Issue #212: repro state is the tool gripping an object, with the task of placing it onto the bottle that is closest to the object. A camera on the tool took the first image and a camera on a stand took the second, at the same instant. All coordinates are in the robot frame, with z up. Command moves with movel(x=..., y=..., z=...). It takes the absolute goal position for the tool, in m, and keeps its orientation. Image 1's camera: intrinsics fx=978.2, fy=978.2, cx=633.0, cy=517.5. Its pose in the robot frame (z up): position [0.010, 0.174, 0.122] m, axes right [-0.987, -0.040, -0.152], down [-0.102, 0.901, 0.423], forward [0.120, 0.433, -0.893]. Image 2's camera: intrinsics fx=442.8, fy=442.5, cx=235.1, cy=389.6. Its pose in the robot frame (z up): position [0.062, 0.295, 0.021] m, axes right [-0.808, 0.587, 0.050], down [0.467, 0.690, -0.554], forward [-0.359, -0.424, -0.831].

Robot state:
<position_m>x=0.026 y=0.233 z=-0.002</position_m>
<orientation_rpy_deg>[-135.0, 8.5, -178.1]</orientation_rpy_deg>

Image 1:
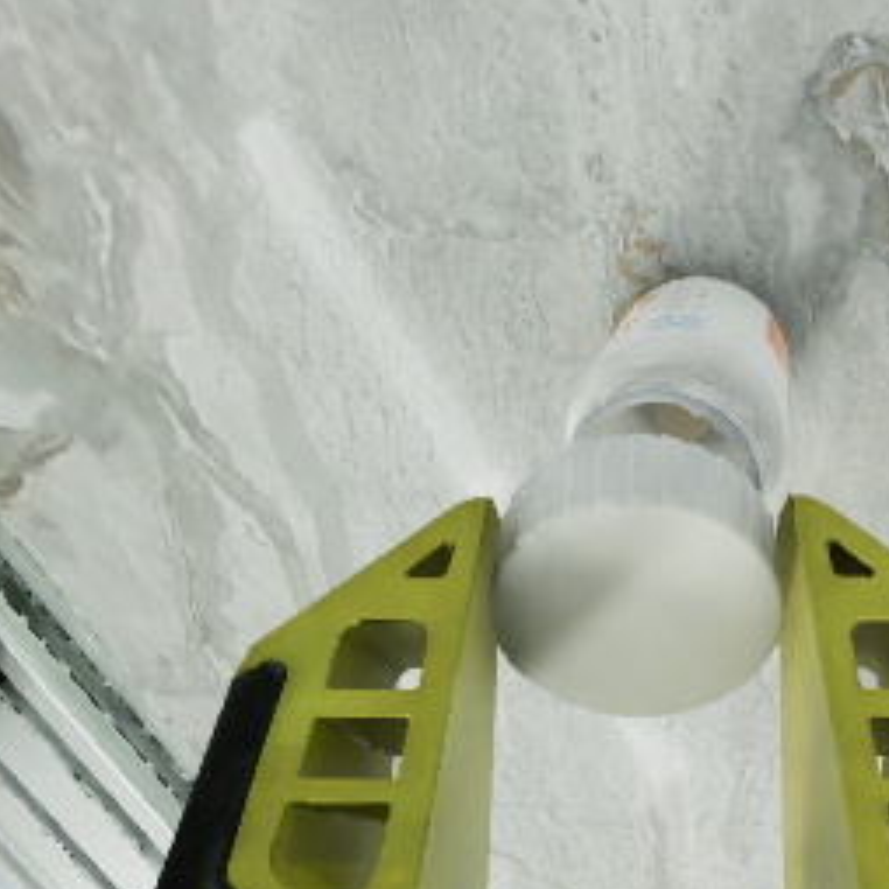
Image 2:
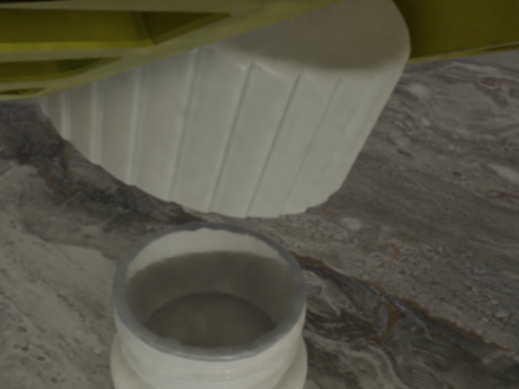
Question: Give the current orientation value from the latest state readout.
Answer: [-135.0, 8.5, -178.1]
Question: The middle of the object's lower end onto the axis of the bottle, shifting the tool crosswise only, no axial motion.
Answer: movel(x=0.026, y=0.235, z=-0.002)
